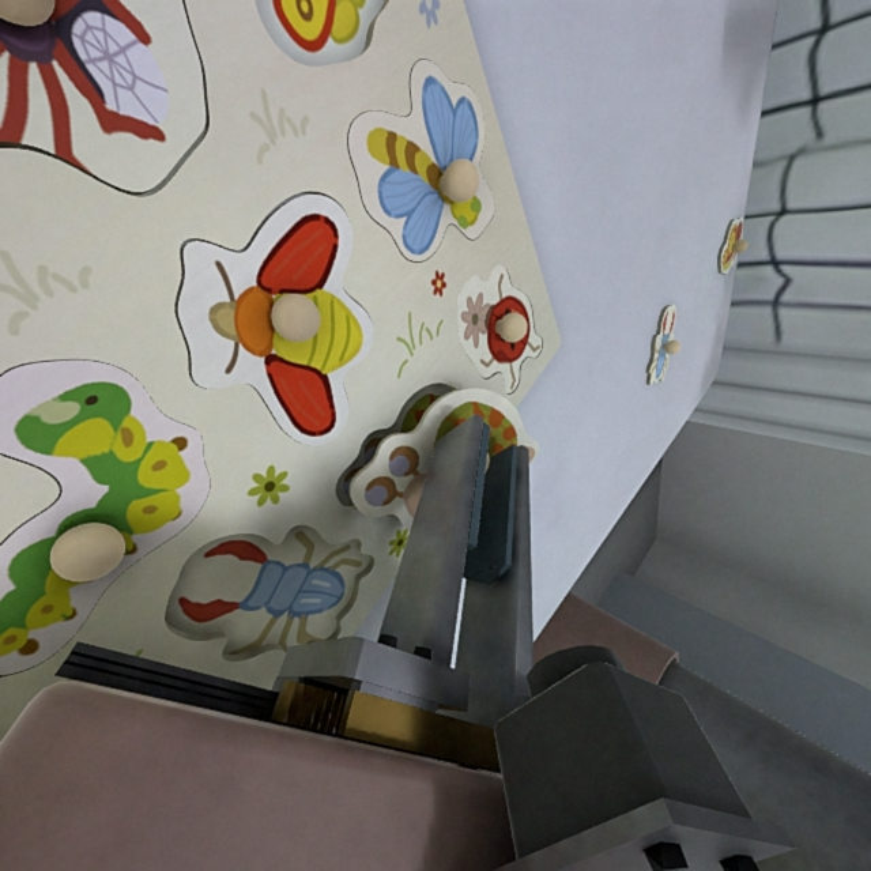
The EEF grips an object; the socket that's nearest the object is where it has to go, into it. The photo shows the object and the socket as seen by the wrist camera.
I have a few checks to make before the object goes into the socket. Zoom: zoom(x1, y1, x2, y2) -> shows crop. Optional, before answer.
zoom(280, 260, 620, 600)
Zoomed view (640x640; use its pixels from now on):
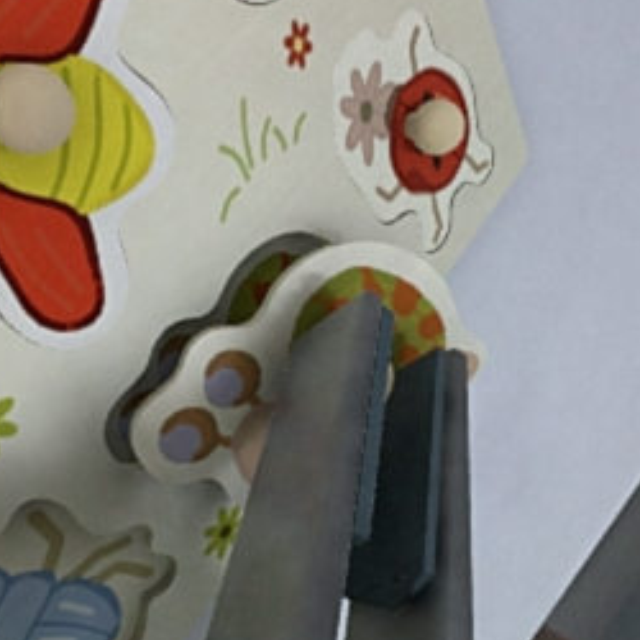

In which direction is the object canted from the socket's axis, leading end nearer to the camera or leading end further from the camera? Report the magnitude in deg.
Further, 24°

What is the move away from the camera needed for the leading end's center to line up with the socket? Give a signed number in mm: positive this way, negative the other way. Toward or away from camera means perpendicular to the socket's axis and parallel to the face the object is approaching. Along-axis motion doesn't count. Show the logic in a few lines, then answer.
Leading end at (316, 389), socket at (257, 370)
Gap along the axis ≈ 17.8 mm
Pushed straight in, it lands at (258, 364)
Its miss has a component of 1.5 px nearer to the camera
Scale that way ≈ 3.21 px/mm
Offset = 1.5 / 3.21 = 0.5 mm
Final answer: 0.5

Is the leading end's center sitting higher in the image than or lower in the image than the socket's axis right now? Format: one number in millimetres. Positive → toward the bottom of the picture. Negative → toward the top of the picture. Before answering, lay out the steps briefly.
Leading end at (316, 389), socket at (257, 370)
Gap along the axis ≈ 17.8 mm
Pushed straight in, it lands at (258, 364)
Its miss has a component of 5.4 px toward the top of the picture
Scale that way ≈ 4.58 px/mm
Offset = 5.4 / 4.58 = 1.2 mm
Final answer: -1.2

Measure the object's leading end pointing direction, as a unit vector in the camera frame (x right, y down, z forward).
[-0.34, -0.15, 0.93]

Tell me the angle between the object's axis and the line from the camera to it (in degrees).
26°
